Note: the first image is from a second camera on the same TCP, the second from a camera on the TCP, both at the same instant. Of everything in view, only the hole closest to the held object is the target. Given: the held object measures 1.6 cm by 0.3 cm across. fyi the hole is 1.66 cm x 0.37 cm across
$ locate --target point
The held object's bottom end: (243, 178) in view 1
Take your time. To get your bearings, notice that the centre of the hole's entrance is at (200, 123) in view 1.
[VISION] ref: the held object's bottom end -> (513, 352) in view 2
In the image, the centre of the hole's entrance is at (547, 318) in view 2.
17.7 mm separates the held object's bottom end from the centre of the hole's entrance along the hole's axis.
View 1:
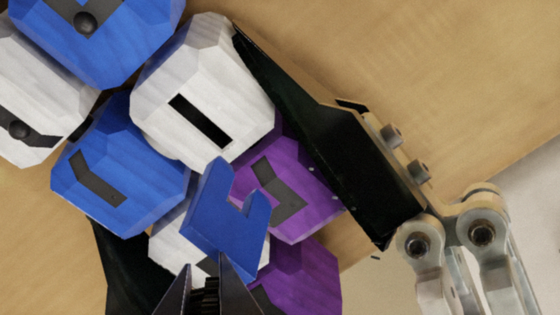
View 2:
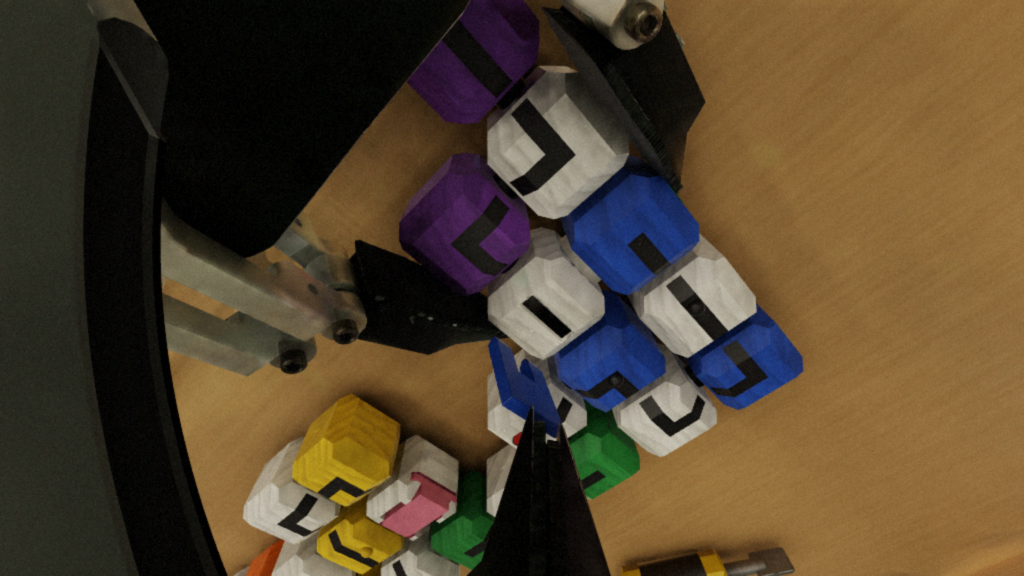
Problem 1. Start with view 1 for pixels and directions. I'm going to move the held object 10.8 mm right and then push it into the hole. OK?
Not yet. That move goes the wrong way. Swing the held object's rear end 8° right and 3° toward the camera, pivoting on its leading end. Move the held object 10.8 mm left. Then slide it straight in.
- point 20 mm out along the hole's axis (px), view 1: (188, 174)
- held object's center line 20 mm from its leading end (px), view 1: (220, 247)
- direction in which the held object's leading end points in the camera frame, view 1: [0.14, -0.57, 0.81]
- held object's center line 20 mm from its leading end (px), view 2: (532, 410)
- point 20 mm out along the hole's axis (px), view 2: (557, 364)
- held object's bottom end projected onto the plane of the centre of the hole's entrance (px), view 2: (509, 312)
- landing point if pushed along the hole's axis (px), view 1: (247, 132)

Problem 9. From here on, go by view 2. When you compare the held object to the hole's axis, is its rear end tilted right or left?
right

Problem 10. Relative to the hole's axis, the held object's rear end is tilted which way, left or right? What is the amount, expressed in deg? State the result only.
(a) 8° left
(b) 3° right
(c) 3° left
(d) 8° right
d
